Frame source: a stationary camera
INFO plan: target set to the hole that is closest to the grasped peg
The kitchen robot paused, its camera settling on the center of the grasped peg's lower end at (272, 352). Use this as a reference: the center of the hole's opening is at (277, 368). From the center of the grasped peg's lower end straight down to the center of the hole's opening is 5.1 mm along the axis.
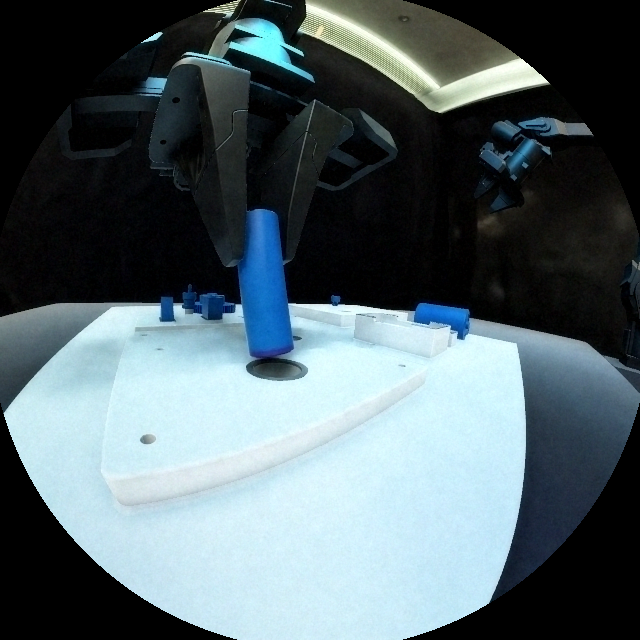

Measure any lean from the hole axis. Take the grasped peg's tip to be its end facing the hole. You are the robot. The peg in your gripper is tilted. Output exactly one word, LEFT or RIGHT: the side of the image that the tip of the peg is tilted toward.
RIGHT
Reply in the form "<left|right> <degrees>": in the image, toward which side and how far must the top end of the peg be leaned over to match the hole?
right 11
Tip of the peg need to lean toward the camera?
No
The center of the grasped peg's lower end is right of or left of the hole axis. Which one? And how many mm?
Left, 2 mm
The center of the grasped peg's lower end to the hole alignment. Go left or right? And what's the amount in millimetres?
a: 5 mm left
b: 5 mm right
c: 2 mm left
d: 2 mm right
d
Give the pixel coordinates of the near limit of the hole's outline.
(277, 377)
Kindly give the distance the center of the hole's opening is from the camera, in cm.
8.0 cm
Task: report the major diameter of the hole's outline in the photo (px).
49 px
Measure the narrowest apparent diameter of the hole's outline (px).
17 px
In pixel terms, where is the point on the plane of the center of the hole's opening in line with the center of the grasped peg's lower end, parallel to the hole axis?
(271, 366)
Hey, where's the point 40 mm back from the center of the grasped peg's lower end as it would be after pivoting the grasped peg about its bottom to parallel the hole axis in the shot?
(280, 236)
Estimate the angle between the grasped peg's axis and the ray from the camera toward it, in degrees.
81 degrees
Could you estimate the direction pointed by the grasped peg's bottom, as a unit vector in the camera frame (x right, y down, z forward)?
[0.13, 0.99, 0.05]
